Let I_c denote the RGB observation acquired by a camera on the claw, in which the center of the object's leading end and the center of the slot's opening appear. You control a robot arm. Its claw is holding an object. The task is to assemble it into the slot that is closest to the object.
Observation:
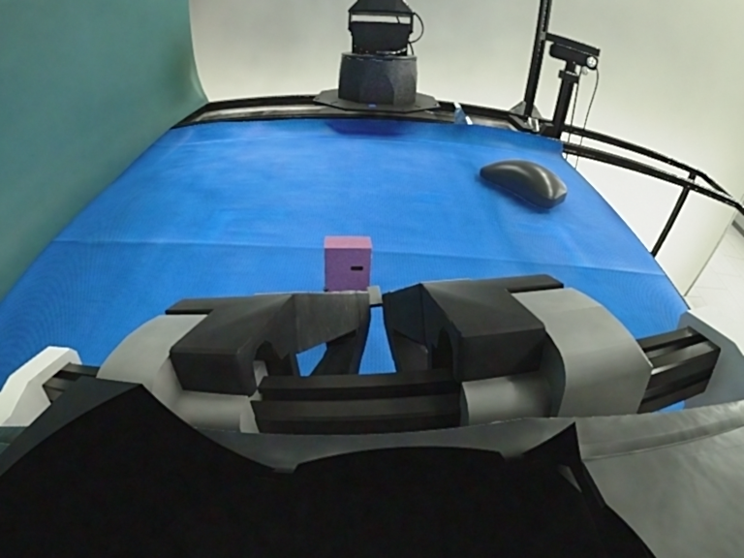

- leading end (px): [372, 287]
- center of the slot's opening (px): [356, 268]
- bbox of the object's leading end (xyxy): [366, 285, 378, 290]
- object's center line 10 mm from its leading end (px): [375, 301]
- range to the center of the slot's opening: 15.7 cm
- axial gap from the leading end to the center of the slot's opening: 24 mm
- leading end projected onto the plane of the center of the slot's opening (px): [368, 261]
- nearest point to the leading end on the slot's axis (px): [359, 295]
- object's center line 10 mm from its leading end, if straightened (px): [375, 301]
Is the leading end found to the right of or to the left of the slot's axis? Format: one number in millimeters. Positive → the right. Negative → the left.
6
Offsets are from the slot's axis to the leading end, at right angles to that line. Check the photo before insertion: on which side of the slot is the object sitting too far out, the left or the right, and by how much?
The right, 6 mm
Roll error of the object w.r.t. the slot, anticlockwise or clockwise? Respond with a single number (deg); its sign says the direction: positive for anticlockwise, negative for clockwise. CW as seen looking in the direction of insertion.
8
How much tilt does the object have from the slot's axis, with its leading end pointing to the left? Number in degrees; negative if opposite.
1
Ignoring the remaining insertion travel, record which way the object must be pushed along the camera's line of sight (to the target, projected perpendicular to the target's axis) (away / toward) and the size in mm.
Away, 3 mm
